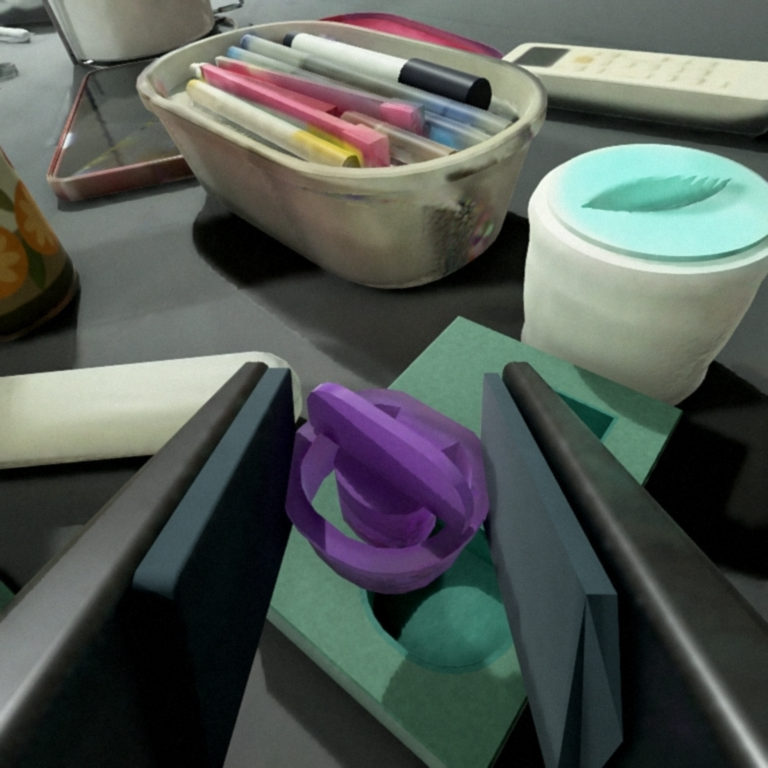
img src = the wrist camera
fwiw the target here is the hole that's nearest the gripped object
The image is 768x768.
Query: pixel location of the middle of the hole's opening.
x=444, y=579
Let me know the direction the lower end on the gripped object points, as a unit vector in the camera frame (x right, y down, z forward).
[0.01, 0.66, 0.75]
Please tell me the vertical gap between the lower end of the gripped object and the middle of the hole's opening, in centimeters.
2.76 cm
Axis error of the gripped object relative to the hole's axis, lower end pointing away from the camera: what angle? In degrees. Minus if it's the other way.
+0.3
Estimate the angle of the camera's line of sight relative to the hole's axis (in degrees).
21.6 degrees
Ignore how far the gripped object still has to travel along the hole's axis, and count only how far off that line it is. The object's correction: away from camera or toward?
Toward the camera.
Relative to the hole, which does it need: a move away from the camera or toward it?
toward
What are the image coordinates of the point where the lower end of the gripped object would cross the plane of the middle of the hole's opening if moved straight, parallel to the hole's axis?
x=399, y=580
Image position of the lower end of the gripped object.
x=386, y=509
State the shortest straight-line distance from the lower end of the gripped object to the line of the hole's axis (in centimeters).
0.87 cm
